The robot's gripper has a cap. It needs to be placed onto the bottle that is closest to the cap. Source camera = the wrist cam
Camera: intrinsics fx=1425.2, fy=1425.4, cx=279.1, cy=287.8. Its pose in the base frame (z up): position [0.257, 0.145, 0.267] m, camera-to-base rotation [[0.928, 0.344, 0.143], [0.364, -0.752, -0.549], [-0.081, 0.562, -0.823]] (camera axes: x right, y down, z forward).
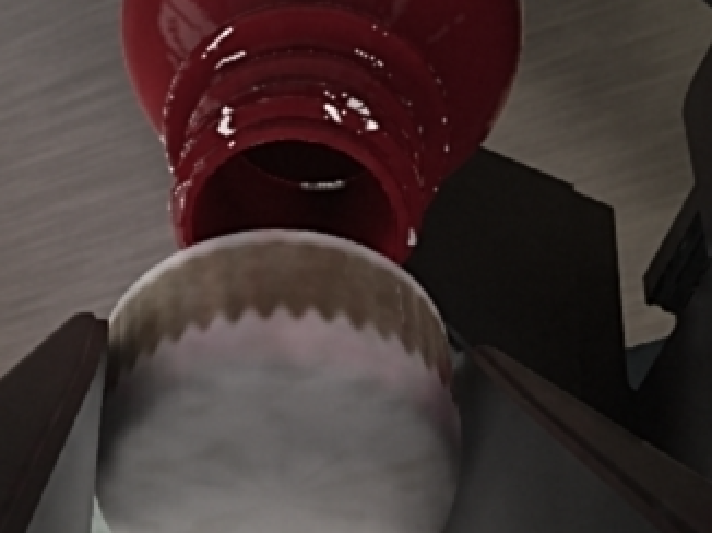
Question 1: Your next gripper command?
Swing the cap's tail end 7 degrees to the left and 4 degrees toward the viewer, pivoting on its leading end. Move the cap 4 mm away from the viewer. Then push it straight on.
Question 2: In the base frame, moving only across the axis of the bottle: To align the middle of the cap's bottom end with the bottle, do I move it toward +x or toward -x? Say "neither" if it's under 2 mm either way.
neither
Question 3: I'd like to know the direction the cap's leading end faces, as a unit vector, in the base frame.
[-0.14, 0.04, -0.99]
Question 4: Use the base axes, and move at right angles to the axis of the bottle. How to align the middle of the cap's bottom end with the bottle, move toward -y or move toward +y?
-y
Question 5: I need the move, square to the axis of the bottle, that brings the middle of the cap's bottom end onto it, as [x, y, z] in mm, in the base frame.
[1.2, -4.0, 0.0]
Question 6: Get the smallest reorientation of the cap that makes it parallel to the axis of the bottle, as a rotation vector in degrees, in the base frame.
[-2, -8, 0]
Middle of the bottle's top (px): (294, 230)
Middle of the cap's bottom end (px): (273, 367)
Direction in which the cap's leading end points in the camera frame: [-0.03, -0.63, 0.78]
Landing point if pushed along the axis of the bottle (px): (297, 196)
